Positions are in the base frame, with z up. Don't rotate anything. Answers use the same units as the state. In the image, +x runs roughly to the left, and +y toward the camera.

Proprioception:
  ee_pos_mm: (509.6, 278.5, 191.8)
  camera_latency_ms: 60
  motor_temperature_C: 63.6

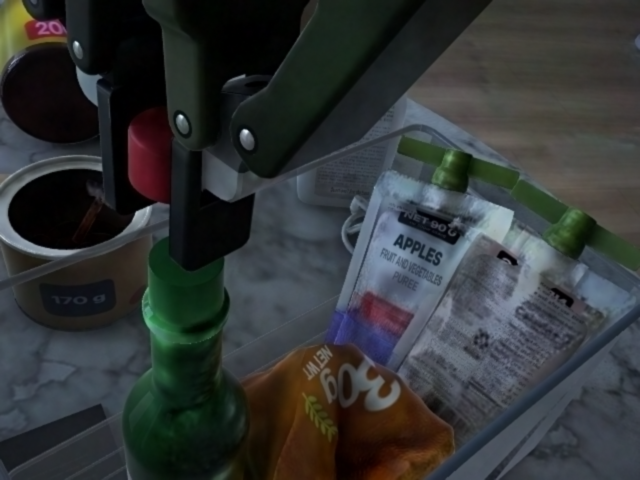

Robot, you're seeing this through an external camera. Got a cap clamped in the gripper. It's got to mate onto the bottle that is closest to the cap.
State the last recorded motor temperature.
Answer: 63.6 C
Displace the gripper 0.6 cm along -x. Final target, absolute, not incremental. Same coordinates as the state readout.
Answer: (503.6, 278.5, 191.8)
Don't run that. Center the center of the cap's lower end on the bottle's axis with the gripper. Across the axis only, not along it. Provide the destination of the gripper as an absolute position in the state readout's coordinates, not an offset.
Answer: (507.3, 280.5, 191.8)
